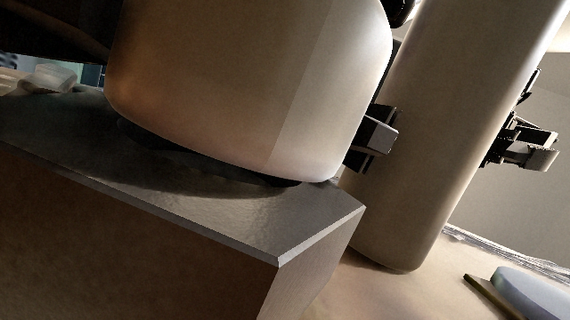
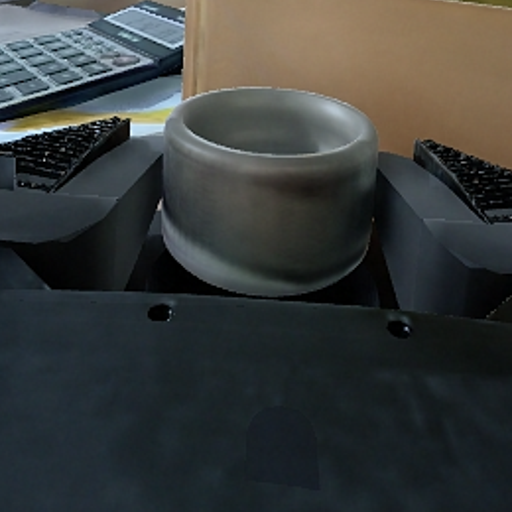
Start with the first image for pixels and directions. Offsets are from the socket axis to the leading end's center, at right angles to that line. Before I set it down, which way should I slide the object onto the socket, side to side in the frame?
Left
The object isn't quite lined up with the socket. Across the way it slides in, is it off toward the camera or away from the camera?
toward
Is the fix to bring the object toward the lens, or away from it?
Away from the lens, 14.6 mm.
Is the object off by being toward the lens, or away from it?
Toward the lens, 14.6 mm.
